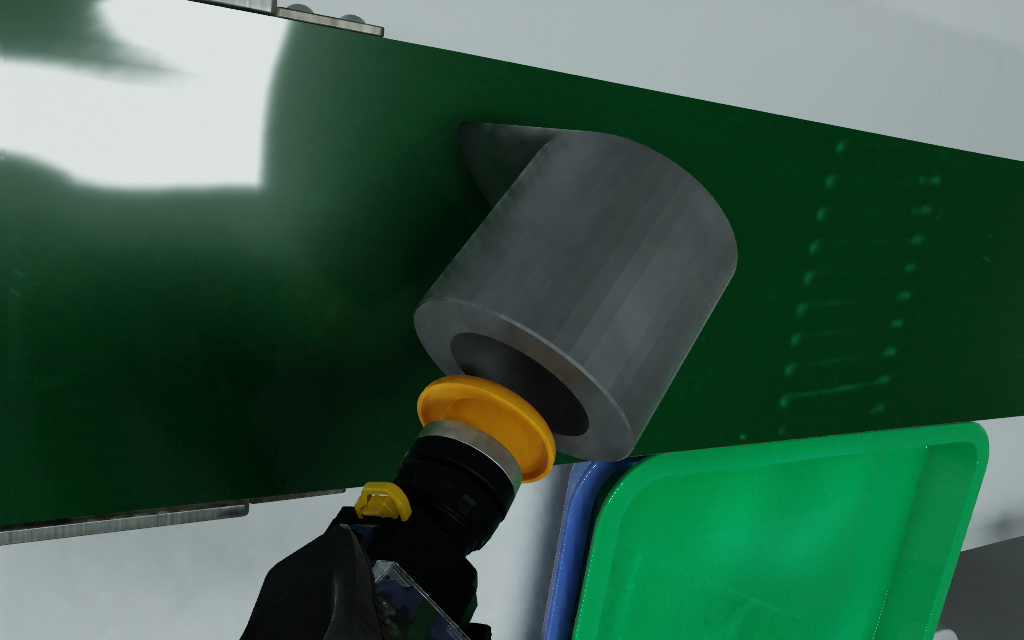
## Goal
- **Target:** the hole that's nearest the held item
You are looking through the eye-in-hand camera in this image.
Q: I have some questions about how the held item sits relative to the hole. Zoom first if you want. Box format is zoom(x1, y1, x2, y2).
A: zoom(330, 240, 730, 640)
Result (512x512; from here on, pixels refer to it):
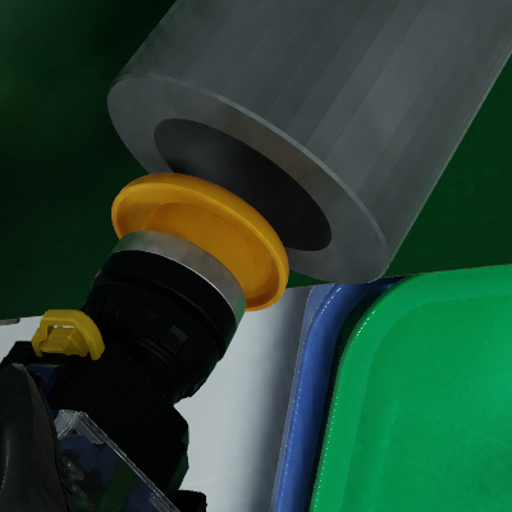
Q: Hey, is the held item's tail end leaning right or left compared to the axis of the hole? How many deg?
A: 5° right
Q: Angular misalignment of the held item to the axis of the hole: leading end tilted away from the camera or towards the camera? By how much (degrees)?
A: 15° away
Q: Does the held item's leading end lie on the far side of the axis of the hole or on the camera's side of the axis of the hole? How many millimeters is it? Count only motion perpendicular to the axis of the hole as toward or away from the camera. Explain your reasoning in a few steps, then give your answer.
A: Leading end at (207, 229), hole at (240, 187)
Gap along the axis ≈ 4.6 mm
Pushed straight in, it lands at (219, 211)
Its miss has a component of 31.3 px away from the camera
Scale that way ≈ 1.69 px/mm
Offset = 31.3 / 1.69 = 18.5 mm
=> 18.5 mm to the far side
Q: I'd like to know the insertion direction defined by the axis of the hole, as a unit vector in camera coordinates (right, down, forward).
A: [0.53, -0.74, 0.41]
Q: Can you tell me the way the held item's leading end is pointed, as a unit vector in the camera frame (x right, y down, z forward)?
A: [0.39, -0.67, 0.63]
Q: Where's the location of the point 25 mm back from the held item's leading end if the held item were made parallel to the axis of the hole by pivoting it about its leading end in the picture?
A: (136, 333)
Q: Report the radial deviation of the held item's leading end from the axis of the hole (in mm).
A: 18.5
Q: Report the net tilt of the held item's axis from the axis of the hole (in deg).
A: 16
